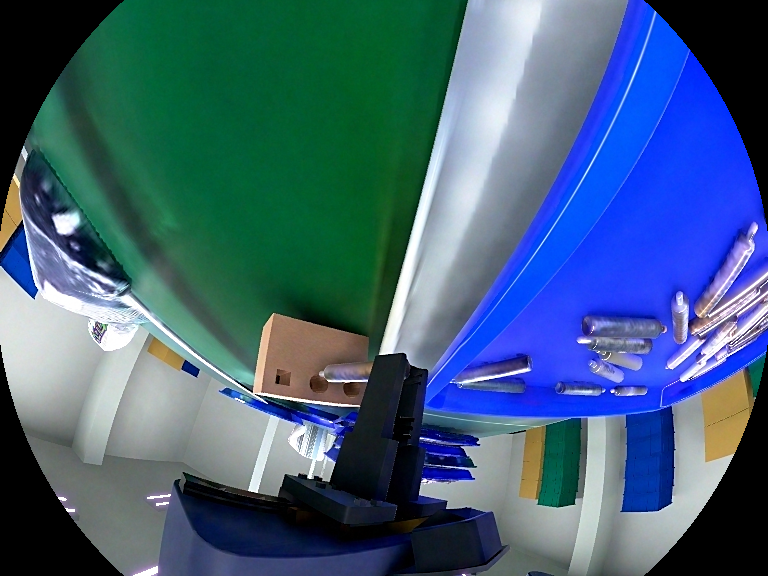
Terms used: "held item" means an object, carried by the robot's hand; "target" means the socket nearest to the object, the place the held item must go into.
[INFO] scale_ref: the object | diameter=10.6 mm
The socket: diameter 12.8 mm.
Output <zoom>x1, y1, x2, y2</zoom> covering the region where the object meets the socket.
<zoom>280, 340, 380, 440</zoom>
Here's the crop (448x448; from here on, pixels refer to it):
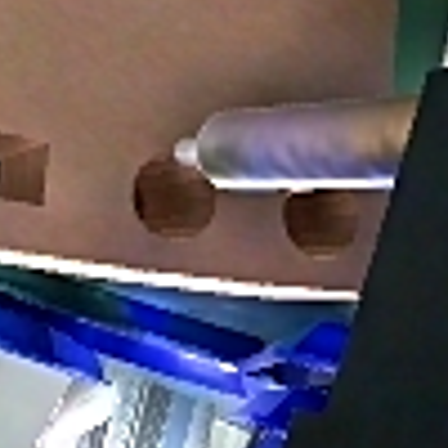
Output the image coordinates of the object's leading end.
(182, 151)
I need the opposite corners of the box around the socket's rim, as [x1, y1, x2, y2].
[132, 152, 216, 240]
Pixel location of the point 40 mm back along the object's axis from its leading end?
(386, 141)
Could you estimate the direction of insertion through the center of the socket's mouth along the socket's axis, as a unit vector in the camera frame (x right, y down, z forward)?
[-0.57, 0.37, 0.74]
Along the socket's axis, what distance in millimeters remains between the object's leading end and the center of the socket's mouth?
1 mm
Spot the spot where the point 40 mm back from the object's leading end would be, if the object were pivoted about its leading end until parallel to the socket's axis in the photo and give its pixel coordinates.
(311, 117)
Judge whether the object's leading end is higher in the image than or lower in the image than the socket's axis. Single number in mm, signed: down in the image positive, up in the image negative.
-6
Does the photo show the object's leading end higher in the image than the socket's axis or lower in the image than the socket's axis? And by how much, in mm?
higher, 6 mm
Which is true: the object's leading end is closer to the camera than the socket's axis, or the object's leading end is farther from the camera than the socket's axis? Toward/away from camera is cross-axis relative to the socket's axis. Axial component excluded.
farther
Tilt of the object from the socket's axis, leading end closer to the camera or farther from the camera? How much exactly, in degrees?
closer, 14 degrees
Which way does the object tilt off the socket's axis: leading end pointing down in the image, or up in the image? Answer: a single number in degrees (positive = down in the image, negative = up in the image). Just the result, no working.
-7
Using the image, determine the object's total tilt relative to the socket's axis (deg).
16 degrees
